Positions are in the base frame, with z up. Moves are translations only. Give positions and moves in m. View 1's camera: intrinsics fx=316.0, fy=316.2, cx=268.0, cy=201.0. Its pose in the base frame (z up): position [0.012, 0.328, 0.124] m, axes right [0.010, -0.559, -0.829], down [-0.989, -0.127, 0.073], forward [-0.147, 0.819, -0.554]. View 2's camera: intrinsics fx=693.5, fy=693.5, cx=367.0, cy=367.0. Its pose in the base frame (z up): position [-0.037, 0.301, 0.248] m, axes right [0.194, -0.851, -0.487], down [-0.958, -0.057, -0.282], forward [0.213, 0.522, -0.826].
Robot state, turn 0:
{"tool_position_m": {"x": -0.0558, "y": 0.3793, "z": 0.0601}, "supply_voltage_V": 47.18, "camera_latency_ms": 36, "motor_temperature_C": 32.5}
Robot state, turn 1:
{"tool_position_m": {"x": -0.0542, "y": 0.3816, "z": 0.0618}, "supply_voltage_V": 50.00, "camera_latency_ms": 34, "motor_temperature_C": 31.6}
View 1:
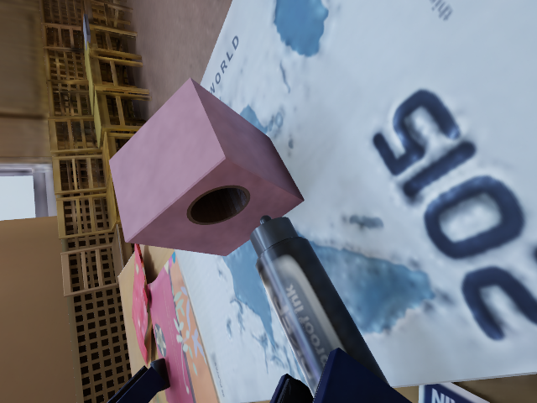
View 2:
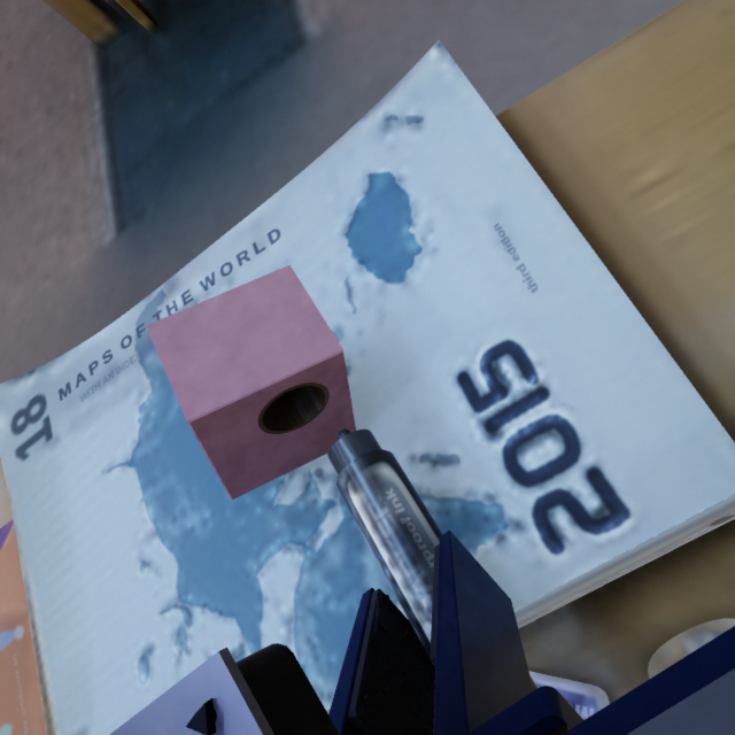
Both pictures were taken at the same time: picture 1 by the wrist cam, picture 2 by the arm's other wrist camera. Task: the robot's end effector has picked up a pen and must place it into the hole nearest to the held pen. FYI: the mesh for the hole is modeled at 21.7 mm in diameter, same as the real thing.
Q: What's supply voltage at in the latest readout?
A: 50.00 V

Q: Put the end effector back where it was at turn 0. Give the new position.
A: {"x": -0.0558, "y": 0.3793, "z": 0.0601}
